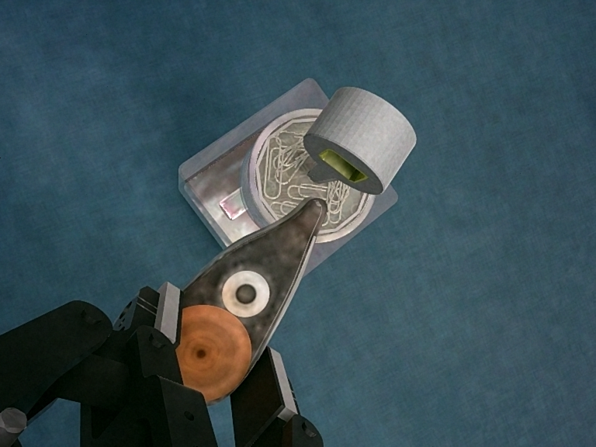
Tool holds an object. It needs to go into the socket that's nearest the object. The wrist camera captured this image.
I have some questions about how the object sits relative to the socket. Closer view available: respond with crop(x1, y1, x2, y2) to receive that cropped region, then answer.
crop(210, 110, 440, 340)
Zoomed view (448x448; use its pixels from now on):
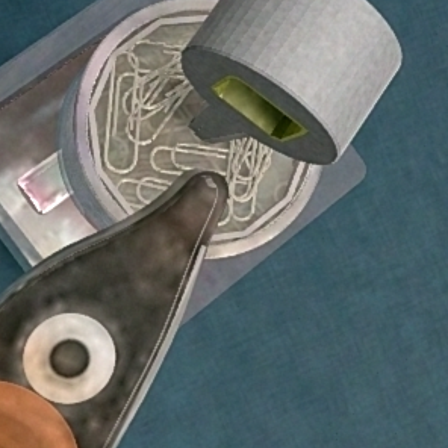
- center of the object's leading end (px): x=216, y=173
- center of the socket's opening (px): x=257, y=109
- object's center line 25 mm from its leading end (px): x=134, y=277
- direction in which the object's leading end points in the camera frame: [0.62, -0.78, 0.03]
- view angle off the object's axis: 84°

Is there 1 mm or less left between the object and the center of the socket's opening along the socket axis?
no
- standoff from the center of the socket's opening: 14.1 mm
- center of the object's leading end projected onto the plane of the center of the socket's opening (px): x=257, y=113

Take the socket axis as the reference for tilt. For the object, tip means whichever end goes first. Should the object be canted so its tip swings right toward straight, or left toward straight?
Left

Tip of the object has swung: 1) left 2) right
2

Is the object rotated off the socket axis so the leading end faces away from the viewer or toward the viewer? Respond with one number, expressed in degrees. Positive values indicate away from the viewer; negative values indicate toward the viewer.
-8

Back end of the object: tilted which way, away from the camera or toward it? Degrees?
Away from the camera, 8°

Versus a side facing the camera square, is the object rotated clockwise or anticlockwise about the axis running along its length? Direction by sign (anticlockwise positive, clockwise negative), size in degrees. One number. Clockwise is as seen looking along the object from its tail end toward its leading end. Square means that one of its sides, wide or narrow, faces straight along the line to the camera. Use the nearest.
-13

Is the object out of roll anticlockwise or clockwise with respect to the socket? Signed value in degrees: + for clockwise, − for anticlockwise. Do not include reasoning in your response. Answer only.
+3
